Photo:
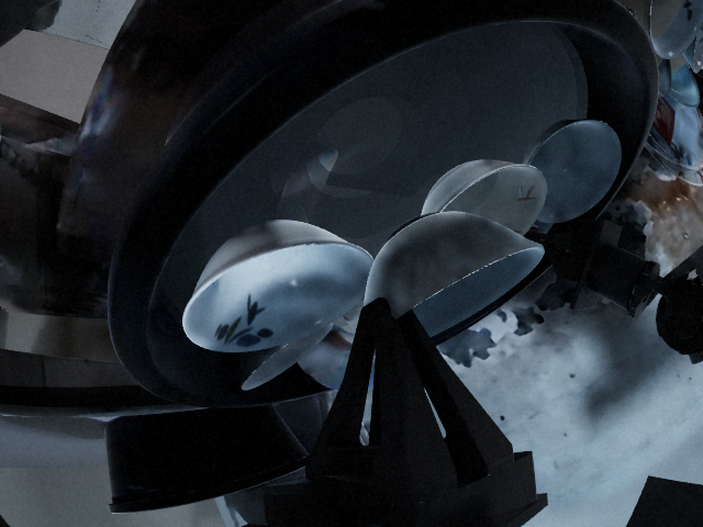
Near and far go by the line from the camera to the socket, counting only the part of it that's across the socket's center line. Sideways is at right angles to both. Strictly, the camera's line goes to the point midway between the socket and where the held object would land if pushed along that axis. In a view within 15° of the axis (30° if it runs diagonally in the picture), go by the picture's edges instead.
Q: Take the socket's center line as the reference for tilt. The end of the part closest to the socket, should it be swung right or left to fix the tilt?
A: It should be swung left.

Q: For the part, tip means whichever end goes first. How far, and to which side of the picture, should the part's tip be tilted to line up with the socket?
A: 2° to the left

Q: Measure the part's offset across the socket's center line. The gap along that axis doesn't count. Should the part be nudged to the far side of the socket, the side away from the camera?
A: No

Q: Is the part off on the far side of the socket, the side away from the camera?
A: Yes

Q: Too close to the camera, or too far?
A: Too far.

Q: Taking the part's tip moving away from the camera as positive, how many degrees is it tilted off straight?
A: -2°

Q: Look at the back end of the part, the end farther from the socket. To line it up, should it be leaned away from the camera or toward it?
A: Toward it

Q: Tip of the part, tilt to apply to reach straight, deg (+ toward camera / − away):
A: -2°

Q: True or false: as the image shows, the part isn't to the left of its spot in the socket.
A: False

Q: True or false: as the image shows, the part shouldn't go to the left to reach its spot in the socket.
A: True
